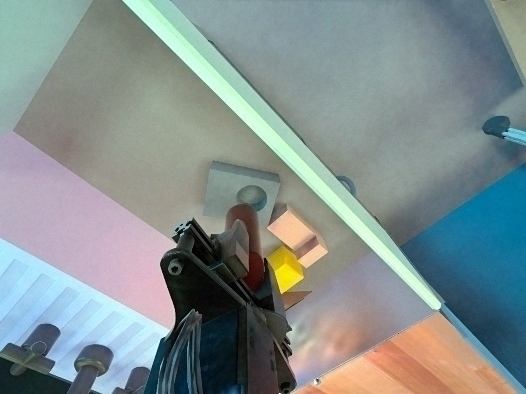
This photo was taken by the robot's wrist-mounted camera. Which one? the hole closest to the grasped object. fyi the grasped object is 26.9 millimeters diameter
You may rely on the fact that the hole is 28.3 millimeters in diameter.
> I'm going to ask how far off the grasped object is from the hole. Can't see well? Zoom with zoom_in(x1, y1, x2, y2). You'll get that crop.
zoom_in(200, 170, 300, 270)
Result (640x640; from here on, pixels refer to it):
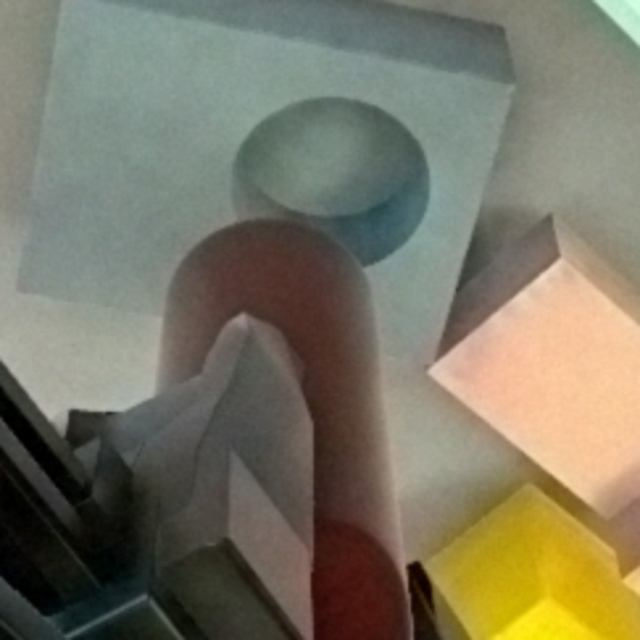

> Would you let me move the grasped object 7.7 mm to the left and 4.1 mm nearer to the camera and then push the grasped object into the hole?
No. That move goes the wrong way. Swing the grasped object's tail end 4° further from the camera, pivoting on its leading end. Shift the grasped object 7.7 mm to the right and 4.1 mm nearer to the camera. Then guide it straight in.
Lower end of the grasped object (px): (269,309)
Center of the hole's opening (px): (330,187)
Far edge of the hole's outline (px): (327,272)
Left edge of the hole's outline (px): (230,184)
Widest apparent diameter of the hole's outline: 201 px
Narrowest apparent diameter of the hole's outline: 175 px
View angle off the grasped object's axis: 28°
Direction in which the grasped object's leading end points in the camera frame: [-0.07, -0.40, 0.92]

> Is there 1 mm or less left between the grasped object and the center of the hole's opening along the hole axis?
No
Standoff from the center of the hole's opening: 26.4 mm
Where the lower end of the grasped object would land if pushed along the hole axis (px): (275,210)
